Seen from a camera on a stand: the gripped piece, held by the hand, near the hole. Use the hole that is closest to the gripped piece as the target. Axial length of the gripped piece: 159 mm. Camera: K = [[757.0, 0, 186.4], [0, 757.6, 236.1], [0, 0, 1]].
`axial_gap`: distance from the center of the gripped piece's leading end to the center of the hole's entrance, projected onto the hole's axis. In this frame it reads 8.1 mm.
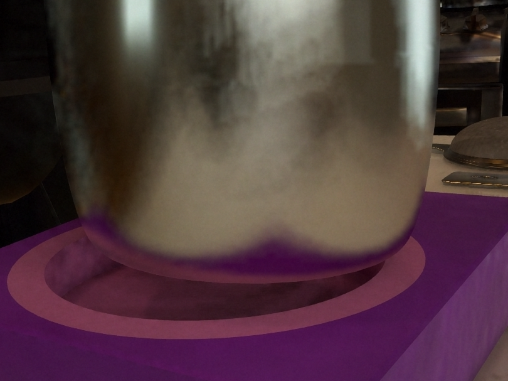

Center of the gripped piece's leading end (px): (245, 231)
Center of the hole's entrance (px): (212, 254)
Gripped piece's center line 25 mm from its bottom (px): (245, 130)
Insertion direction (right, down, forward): [0.08, 0.95, 0.29]
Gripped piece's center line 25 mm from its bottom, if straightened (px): (240, 131)
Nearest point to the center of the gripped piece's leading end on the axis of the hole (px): (210, 224)
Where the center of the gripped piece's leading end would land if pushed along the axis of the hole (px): (247, 262)
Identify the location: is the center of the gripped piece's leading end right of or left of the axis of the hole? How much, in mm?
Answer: 8.8 mm right
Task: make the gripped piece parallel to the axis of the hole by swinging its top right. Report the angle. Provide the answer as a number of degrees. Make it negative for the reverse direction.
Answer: -3
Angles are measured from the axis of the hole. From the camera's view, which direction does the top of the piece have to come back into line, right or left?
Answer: Left
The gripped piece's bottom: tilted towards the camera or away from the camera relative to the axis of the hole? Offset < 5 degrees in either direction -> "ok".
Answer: ok
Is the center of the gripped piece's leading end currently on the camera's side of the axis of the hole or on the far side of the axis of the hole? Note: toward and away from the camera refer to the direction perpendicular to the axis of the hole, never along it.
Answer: Camera's side
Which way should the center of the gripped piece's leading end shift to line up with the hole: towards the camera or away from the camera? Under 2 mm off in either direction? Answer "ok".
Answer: Away
